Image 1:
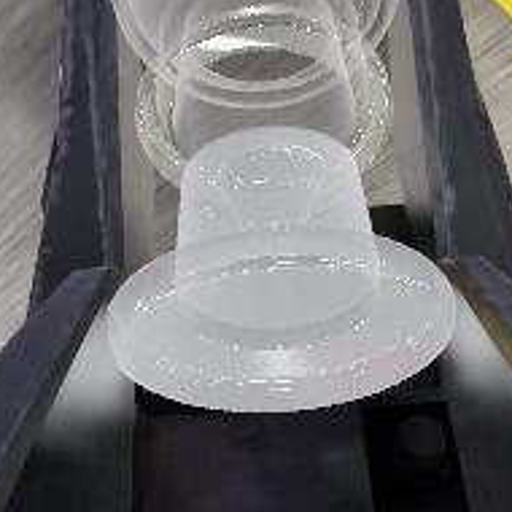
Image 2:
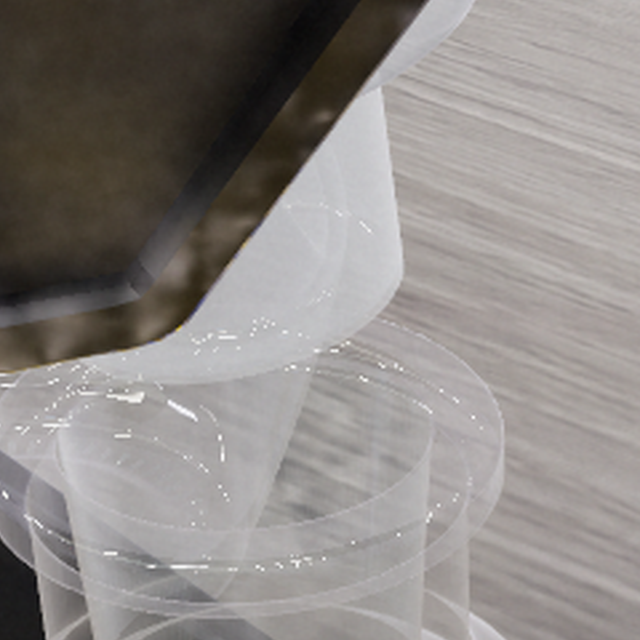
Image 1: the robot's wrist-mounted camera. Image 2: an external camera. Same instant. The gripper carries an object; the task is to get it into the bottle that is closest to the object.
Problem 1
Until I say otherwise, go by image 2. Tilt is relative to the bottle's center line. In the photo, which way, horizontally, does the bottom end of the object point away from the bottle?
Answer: Right
